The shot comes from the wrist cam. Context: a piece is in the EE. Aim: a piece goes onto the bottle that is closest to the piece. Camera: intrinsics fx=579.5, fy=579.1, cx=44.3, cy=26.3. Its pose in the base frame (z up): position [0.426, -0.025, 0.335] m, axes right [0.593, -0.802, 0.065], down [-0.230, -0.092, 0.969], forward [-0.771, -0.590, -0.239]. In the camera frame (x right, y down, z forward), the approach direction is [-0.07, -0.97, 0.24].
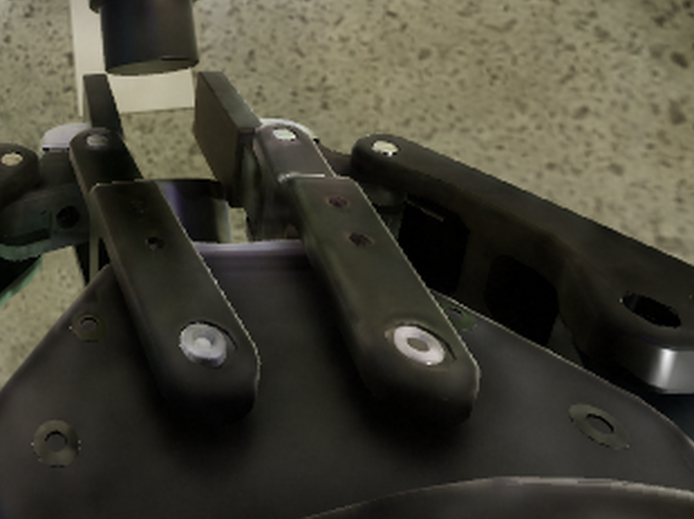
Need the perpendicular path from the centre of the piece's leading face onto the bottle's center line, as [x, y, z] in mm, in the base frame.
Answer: [4.9, 5.5, 0.0]
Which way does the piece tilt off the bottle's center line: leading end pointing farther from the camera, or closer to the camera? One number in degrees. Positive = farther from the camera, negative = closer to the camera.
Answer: 10
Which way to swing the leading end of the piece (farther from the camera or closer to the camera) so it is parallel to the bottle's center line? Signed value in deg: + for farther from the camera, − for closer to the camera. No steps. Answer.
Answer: -10
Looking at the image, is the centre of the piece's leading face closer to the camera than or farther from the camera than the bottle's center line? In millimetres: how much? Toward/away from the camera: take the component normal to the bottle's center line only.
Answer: Hard to tell from this view: probably between 5 mm farther and 21 mm farther. I'd look again from closer, or from another side.
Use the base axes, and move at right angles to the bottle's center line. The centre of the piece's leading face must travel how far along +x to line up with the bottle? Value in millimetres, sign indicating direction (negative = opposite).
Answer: 5
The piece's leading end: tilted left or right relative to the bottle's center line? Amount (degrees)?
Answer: right, 1°
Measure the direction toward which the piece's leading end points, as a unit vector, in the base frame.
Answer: [-0.10, -0.13, -0.99]
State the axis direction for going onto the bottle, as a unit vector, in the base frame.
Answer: [0.00, 0.00, -1.00]
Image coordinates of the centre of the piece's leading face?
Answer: [165, 185]
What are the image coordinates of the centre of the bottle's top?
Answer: [151, 68]
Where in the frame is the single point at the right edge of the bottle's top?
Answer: [200, 63]
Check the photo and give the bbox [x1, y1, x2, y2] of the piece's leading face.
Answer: [107, 176, 223, 193]
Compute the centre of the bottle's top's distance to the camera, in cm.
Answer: 15.4 cm
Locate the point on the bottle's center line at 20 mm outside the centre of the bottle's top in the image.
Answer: [160, 146]
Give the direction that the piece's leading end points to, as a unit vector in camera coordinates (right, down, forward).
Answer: [-0.02, -0.92, 0.39]
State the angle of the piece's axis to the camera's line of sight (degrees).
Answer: 83°
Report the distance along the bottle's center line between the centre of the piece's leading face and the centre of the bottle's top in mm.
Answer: 30 mm
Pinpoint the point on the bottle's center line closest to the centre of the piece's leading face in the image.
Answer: [164, 187]
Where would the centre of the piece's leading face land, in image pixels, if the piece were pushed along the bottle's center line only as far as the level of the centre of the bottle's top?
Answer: [152, 72]
